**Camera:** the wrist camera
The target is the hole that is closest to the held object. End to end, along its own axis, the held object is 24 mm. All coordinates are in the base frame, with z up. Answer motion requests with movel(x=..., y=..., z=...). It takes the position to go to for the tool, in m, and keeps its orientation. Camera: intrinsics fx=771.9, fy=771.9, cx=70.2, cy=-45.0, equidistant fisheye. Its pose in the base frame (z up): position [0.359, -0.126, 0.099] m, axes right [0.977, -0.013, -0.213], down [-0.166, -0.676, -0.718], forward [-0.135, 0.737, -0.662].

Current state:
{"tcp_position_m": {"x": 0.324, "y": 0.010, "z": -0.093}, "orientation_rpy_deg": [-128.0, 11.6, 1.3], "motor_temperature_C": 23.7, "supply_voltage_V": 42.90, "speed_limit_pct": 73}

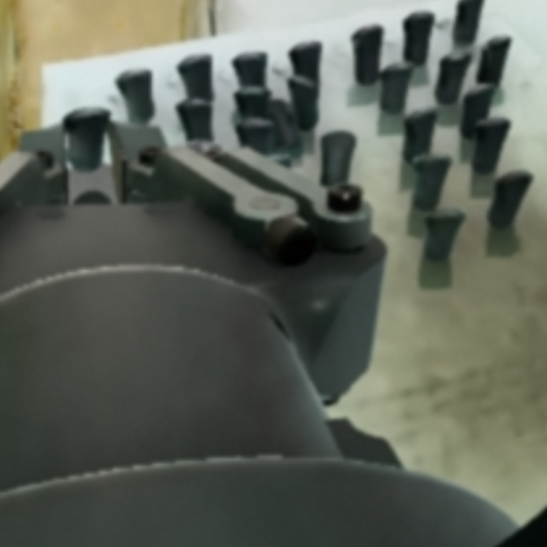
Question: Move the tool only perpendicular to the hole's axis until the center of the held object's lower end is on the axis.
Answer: movel(x=0.321, y=0.004, z=-0.093)
